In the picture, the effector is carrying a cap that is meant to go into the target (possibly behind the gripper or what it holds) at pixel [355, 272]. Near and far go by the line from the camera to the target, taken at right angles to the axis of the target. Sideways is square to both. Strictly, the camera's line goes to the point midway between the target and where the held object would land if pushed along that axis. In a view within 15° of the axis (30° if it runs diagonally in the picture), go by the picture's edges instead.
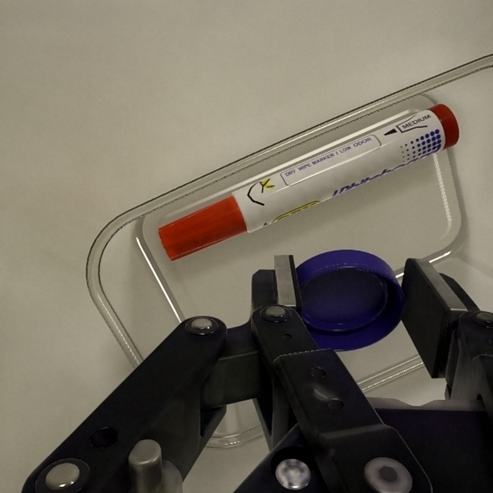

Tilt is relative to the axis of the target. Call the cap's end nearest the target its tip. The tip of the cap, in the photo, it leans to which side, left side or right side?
right
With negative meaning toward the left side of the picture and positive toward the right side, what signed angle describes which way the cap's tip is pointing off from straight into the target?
+19°
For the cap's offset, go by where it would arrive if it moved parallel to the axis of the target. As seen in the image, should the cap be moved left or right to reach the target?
Right
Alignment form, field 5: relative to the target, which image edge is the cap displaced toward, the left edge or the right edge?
Left edge
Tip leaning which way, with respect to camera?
Toward the camera.
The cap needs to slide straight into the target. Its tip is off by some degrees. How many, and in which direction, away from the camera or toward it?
7 degrees, toward the camera.
